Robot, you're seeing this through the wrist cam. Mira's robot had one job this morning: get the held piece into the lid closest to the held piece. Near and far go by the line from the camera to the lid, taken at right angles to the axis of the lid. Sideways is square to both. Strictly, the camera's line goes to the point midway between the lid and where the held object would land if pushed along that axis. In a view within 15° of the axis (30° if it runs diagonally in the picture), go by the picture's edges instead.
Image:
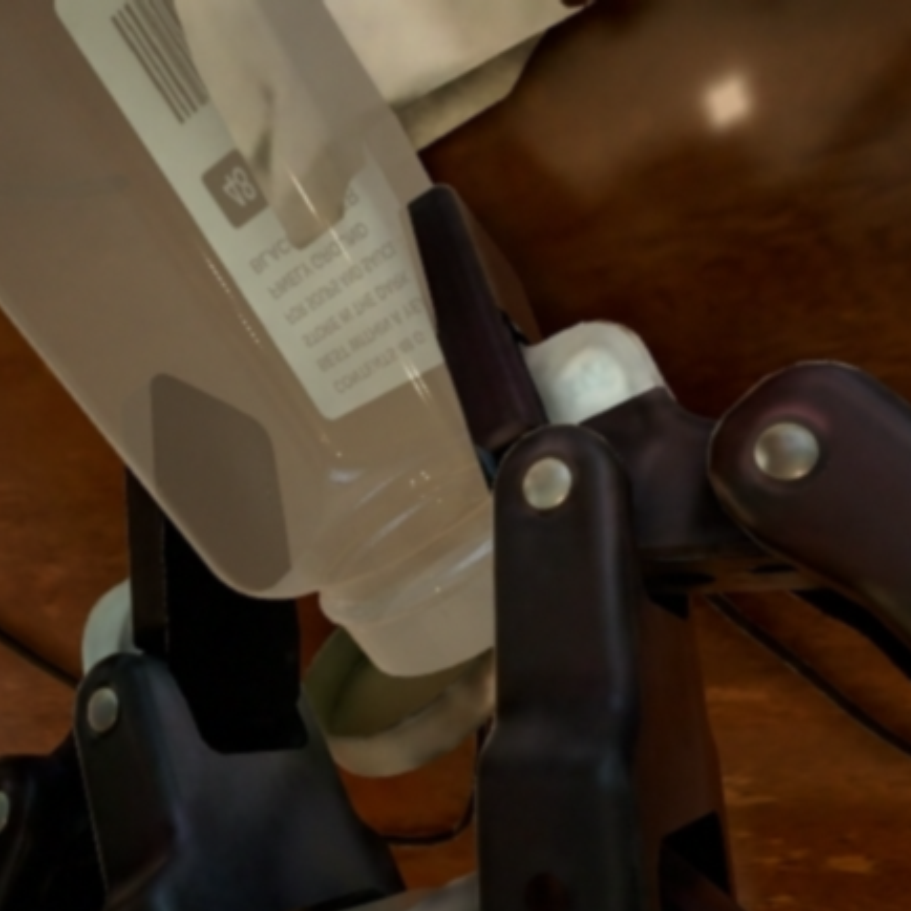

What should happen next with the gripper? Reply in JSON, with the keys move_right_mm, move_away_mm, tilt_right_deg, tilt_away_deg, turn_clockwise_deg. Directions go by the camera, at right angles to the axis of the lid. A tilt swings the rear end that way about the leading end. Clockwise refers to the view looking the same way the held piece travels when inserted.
{"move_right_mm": -14.5, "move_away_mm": 21.8, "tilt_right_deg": -1, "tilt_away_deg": -5, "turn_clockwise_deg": 0}
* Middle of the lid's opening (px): (401, 641)
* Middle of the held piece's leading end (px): (472, 591)
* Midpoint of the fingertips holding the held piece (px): (316, 322)
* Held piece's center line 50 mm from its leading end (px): (284, 298)
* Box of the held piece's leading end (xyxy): [371, 521, 577, 676]
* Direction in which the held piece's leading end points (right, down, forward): [0.47, 0.81, 0.35]
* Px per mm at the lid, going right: 5.5
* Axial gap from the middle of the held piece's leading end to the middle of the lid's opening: 12.2 mm
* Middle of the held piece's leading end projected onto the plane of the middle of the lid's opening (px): (507, 646)
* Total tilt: 5 deg
